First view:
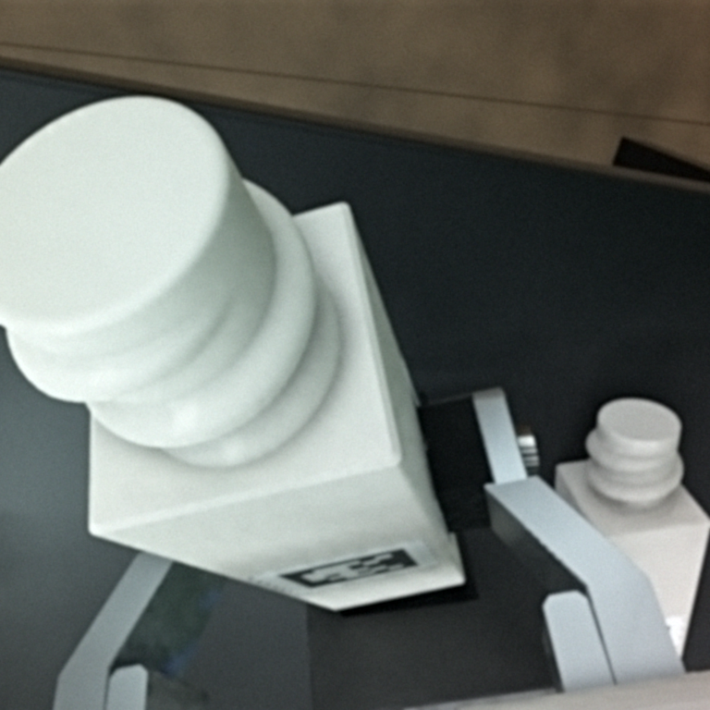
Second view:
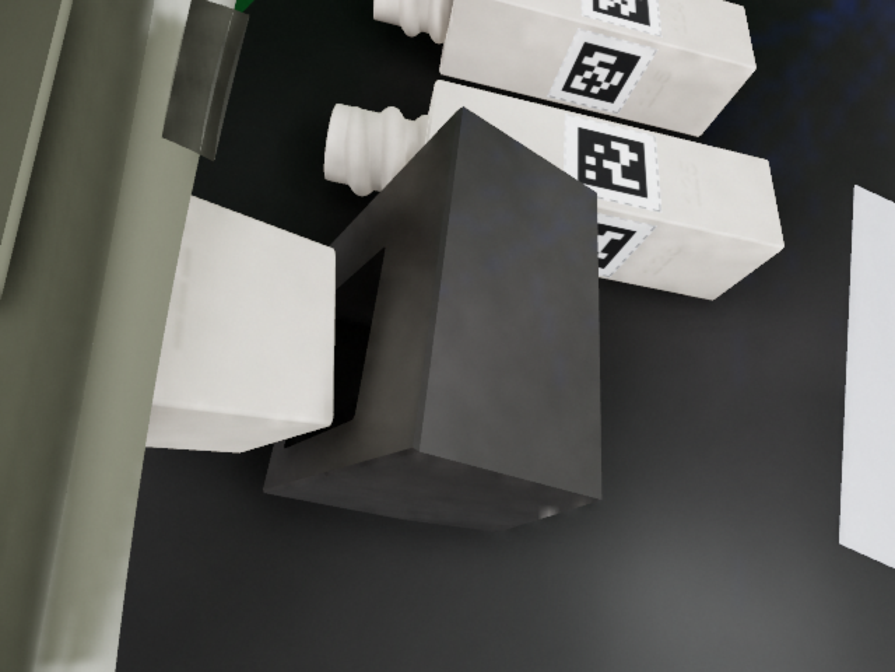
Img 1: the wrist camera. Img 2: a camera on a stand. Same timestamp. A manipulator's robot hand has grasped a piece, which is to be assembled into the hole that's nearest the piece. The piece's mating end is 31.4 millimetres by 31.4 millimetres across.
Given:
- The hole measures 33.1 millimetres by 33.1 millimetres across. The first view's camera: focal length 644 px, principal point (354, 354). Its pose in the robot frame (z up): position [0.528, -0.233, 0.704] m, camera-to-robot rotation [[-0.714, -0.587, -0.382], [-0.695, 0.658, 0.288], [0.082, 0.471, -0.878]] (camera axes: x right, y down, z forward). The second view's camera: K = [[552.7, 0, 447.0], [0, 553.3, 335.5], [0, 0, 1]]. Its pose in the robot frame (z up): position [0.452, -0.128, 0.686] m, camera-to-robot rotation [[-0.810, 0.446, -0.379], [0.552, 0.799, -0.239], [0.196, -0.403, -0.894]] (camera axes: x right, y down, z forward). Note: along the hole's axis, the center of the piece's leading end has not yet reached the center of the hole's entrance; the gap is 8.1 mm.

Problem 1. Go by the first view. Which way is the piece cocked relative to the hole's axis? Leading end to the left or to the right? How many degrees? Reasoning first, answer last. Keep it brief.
Leading end at (385, 528)
50 mm back along its center line: (337, 475)
If it were straight, that would be at (381, 416)
The difference has a component of 43.5 px to the left
At about 5.65 px/mm, that's 43.5 / 5.65 = 7.7 mm
Its back end leans asin(7.7 / 50) = 9° that way, so its leading end points to the right
Final answer: Right, 9°

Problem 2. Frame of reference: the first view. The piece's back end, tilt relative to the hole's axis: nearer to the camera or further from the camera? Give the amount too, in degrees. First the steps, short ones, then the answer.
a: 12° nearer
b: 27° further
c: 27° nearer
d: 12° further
Leading end at (385, 528)
50 mm back along its center line: (337, 475)
If it were straight, that would be at (381, 416)
The difference has a component of 53.4 px nearer to the camera
At about 4.94 px/mm, that's 53.4 / 4.94 = 10.8 mm
Its back end leans asin(10.8 / 50) = 12° that way, so its leading end points further from the camera
Final answer: a

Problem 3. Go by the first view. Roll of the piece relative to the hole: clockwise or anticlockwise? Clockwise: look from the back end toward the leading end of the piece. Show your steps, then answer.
Across its leading end, its midline runs from (323, 542) to (449, 514)
Matched to the hole, that would run from (323, 540) to (449, 516)
So it's rolled about 2° anticlockwise
Final answer: Anticlockwise

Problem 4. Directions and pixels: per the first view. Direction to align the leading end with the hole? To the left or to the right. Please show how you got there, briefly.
Leading end at (385, 528), hole at (399, 541)
Gap along the axis ≈ 8.1 mm
Pushed straight in, it lands at (386, 541)
Its miss has a component of 13.0 px to the left
Scale that way ≈ 3.99 px/mm
Offset = 13.0 / 3.99 = 3.3 mm
Final answer: Right
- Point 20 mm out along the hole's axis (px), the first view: (399, 507)
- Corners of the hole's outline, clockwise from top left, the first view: (327, 490), (450, 474), (479, 599), (340, 618)
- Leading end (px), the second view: (287, 355)
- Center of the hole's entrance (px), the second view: (331, 352)
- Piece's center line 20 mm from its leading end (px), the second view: (175, 332)
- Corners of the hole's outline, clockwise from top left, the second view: (316, 306), (386, 245), (354, 419), (283, 449)
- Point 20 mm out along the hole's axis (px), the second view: (227, 317)
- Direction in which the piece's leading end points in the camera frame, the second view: [0.70, 0.21, 0.69]
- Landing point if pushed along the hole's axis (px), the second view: (327, 368)

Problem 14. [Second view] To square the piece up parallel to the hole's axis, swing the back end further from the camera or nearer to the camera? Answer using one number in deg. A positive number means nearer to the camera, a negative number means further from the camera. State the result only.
-14

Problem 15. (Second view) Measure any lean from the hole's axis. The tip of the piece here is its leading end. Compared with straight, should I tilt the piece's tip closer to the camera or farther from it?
Closer to the camera.
